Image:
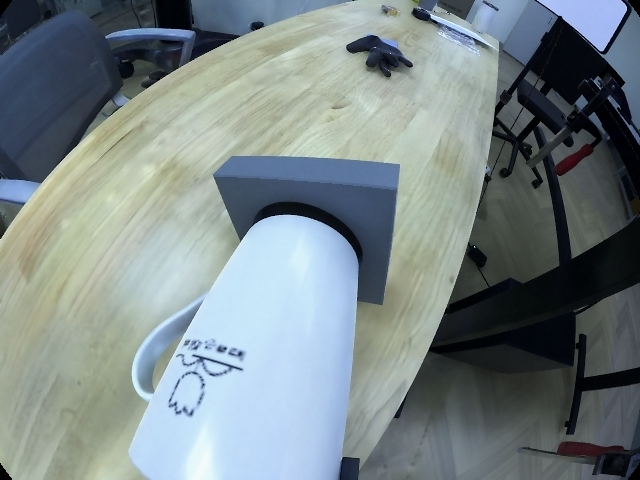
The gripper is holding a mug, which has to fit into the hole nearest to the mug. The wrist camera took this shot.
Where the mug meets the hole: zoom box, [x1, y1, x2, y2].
[40, 90, 430, 480]
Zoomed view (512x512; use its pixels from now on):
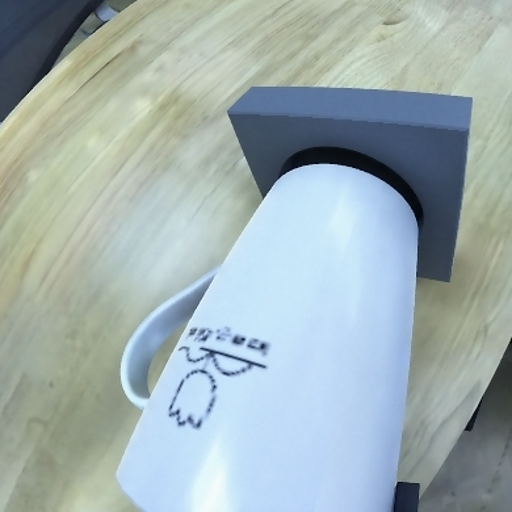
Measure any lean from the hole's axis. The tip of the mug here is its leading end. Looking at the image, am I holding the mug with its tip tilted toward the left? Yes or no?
Yes
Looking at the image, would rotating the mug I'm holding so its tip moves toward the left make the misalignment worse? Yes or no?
Yes
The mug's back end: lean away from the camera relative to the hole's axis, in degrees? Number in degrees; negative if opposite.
-3
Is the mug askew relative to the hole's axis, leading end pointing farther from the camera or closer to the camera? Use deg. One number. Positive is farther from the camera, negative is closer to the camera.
3
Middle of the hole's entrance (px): (347, 207)
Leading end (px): (342, 218)
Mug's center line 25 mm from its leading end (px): (327, 264)
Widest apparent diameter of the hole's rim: 154 px
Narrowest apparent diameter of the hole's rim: 95 px
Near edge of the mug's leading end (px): (365, 168)
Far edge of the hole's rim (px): (331, 243)
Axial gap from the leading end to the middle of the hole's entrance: 7 mm
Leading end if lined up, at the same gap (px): (342, 219)
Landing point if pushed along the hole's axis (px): (347, 207)
